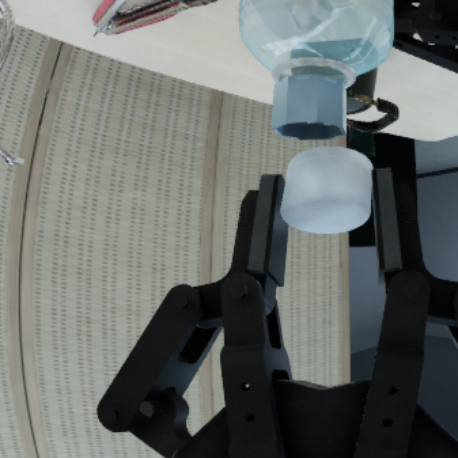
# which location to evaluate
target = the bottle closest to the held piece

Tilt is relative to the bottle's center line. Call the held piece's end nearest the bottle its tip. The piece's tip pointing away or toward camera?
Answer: away

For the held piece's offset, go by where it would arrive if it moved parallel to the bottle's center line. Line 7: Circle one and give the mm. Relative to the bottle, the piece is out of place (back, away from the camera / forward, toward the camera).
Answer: Back, away from the camera, 10.7 mm

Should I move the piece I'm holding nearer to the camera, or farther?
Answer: I should move it nearer.

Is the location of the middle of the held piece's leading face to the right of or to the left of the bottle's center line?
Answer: right

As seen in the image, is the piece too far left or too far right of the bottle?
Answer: Too far right

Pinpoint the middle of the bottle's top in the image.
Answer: (309, 131)

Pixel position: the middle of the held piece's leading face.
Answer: (330, 170)

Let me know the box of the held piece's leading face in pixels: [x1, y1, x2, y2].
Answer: [287, 145, 372, 190]

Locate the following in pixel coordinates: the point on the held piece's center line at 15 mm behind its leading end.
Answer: (330, 205)

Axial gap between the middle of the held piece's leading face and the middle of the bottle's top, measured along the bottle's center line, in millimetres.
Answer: 12.4 mm

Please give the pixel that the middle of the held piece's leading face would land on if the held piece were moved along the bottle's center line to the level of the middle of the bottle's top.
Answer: (330, 139)
